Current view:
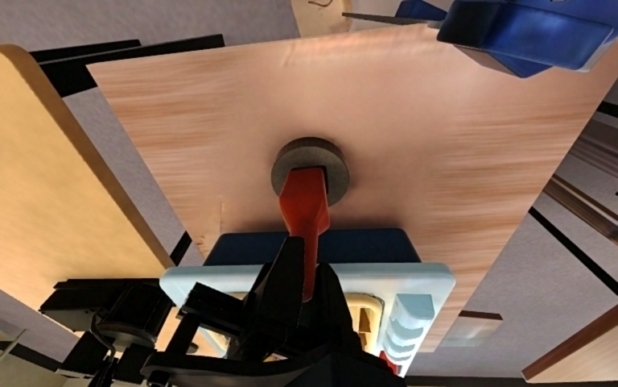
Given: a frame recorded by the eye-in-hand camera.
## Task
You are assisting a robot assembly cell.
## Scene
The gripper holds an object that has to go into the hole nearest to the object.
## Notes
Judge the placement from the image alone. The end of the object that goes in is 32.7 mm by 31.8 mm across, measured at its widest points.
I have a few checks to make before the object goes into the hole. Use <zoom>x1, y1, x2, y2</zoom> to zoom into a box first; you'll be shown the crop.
<zoom>210, 120, 350, 260</zoom>
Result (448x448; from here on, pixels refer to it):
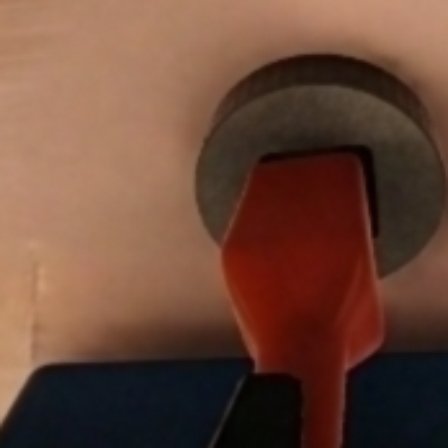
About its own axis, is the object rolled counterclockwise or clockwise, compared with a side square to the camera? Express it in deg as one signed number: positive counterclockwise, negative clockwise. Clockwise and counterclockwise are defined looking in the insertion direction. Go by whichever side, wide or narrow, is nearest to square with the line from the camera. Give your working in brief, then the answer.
Across its leading end, its midline runs from (255, 214) to (367, 200)
Square to the camera, that would run from (254, 203) to (367, 211)
So it's rolled about 13° counterclockwise
Answer: 13
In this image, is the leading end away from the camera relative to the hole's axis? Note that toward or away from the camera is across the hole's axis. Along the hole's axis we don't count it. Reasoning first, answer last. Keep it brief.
Leading end at (311, 207), hole at (319, 198)
Gap along the axis ≈ 8.6 mm
Pushed straight in, it lands at (312, 190)
Its miss has a component of 8.2 px toward the camera
Scale that way ≈ 2.86 px/mm
Offset = 8.2 / 2.86 = 2.9 mm
Answer: No
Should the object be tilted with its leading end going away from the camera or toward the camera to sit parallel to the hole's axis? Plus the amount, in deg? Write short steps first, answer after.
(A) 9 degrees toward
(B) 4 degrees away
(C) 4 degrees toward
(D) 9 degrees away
If it were straight, the object would be seen about 36° from end-on
It's seen about 32° from end-on
Its back end leans 36 - 32 = 4° toward the camera, so its leading end points away from the camera
Answer: C
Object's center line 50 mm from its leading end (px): (302, 327)
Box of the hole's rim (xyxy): [254, 143, 380, 248]
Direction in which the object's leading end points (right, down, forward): [0.03, -0.56, 0.83]
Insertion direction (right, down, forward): [0.04, -0.61, 0.79]
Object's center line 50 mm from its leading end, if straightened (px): (301, 337)
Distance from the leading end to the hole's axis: 3.7 mm
